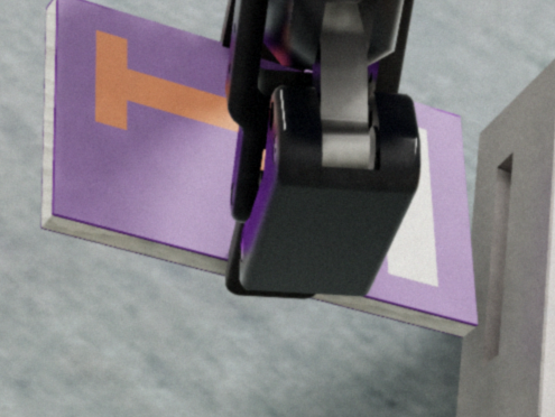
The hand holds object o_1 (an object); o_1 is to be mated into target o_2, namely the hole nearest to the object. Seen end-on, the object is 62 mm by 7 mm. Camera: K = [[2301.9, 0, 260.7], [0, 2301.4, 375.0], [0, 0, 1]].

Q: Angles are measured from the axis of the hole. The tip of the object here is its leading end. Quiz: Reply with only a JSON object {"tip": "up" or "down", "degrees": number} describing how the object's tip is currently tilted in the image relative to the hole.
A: {"tip": "up", "degrees": 5}
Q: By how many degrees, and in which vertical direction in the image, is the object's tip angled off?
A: 5° up
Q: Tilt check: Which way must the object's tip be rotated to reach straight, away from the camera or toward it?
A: The tip must be rotated 7° toward the camera.
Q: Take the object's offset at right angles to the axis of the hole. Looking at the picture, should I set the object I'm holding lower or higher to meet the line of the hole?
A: lower
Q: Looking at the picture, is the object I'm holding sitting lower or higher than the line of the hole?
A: higher
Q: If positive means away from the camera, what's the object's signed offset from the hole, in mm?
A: -2.6 mm
